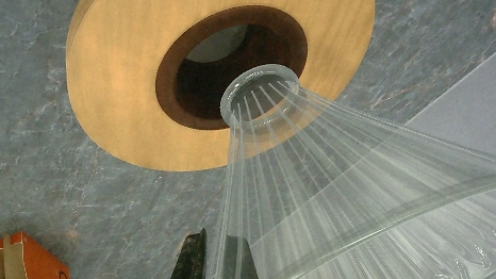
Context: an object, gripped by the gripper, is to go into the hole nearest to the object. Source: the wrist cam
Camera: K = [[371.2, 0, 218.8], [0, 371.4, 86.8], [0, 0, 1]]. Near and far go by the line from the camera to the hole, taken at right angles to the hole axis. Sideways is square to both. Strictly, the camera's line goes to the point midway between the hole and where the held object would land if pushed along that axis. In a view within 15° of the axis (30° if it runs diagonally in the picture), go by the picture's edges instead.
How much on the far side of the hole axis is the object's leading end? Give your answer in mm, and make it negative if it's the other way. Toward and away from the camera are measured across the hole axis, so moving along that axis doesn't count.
12

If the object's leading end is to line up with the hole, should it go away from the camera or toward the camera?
Toward

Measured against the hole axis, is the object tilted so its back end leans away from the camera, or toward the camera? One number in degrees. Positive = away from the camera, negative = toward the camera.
-3

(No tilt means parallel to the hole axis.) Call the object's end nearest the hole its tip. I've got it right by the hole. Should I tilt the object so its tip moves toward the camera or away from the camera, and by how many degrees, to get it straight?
Tip toward the camera, 3°

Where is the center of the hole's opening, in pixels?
x=235, y=76

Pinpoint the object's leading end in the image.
x=259, y=97

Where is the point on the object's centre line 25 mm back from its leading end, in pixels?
x=286, y=142

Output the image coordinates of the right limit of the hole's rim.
x=288, y=46

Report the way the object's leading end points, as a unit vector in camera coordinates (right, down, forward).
[-0.30, -0.62, 0.72]

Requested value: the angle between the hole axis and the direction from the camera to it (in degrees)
47°

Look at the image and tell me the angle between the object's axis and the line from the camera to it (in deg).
48°

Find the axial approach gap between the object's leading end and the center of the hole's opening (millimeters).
5 mm

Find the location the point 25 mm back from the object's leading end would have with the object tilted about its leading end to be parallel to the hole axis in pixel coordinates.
x=286, y=145

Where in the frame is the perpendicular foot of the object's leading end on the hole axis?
x=239, y=84

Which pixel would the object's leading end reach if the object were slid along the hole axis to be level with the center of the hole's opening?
x=254, y=88
